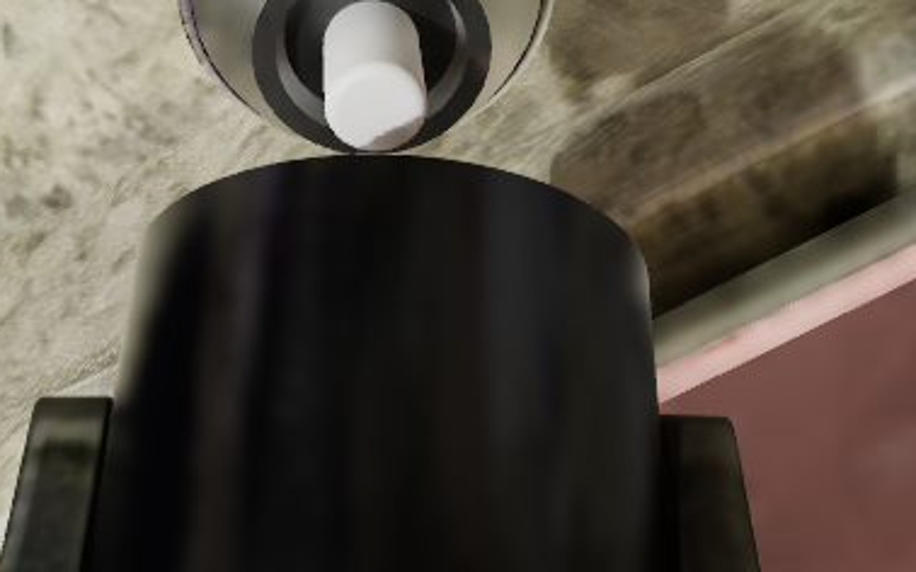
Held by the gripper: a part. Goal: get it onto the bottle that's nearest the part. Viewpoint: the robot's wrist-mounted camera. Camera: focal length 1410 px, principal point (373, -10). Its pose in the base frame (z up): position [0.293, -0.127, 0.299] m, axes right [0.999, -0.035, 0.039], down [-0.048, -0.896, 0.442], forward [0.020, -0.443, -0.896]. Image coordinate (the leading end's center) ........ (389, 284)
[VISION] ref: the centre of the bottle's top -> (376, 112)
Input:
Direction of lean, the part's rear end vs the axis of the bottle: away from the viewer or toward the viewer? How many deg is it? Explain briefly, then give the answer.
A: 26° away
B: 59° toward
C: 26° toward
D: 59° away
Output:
If it were straight, the part would be seen about 38° from end-on
It's seen about 64° from end-on
Its rear end leans 64 - 38 = 26° away from the viewer, so its leading end points toward the viewer
So: A

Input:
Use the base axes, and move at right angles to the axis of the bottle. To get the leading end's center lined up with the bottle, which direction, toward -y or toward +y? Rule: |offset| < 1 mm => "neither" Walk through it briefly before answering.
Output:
Move to the right ≈ 0.0 mm, along [1.00, 0.03, 0.00]
Move away from the viewer ≈ -5.4 mm, along [0.03, -1.00, 0.00]
y: 0.0 × 0.03 + -5.4 × -1.0 = 5.4 mm
So: +y

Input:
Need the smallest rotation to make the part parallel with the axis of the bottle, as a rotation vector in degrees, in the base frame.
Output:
[-26, 5, 0]

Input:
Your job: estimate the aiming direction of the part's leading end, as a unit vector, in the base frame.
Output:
[0.09, 0.43, -0.90]

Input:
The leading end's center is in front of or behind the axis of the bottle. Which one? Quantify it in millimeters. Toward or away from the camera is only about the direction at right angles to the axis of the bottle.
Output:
behind, 5.4 mm

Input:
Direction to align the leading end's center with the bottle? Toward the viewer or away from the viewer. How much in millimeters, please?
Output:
toward, 5.4 mm

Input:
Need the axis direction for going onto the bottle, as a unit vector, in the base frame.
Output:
[0.00, 0.00, -1.00]
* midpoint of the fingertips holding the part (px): (380, 426)
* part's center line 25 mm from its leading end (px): (381, 537)
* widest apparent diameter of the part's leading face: 511 px
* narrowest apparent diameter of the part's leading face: 233 px
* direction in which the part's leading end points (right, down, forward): [0.04, -0.79, 0.62]
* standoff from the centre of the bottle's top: 24.9 mm
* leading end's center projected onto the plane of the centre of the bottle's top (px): (379, 151)
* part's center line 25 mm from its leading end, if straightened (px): (404, 468)
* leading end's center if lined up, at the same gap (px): (386, 241)
